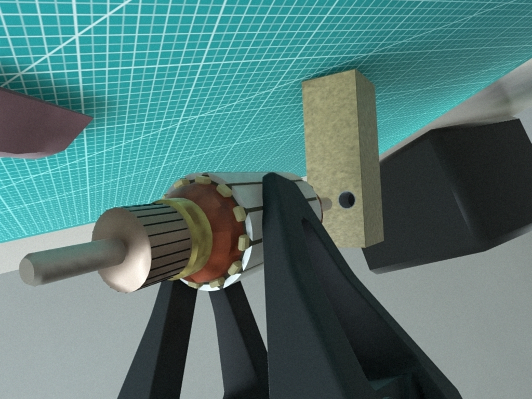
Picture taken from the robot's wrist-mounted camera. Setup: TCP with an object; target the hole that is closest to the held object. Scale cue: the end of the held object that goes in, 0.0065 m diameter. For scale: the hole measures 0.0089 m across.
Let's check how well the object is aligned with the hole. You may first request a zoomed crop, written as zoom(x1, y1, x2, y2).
zoom(280, 150, 380, 250)
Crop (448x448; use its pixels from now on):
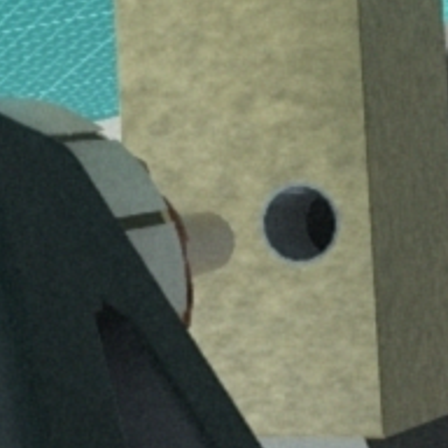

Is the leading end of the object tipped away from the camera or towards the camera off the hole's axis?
away

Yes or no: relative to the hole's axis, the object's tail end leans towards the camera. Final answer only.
yes

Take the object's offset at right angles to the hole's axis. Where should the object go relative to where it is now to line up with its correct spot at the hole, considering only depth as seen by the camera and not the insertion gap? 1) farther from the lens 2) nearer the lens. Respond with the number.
2

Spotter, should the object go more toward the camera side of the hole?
Yes

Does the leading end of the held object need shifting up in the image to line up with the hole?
yes

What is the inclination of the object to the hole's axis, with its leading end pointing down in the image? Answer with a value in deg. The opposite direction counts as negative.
-3.5

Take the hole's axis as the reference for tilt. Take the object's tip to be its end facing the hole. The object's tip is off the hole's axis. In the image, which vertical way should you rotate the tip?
Down
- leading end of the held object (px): [208, 241]
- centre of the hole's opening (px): [299, 223]
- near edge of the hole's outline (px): [336, 222]
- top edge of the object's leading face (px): [206, 210]
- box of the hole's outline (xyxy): [263, 185, 336, 261]
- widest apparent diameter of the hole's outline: 76 px
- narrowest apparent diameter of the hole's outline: 72 px
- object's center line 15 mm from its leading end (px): [157, 252]
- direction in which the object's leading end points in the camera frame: [0.48, -0.07, 0.88]
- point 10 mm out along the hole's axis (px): [269, 224]
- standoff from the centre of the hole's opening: 23 mm
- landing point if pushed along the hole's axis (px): [283, 237]
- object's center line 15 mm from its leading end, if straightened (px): [150, 243]
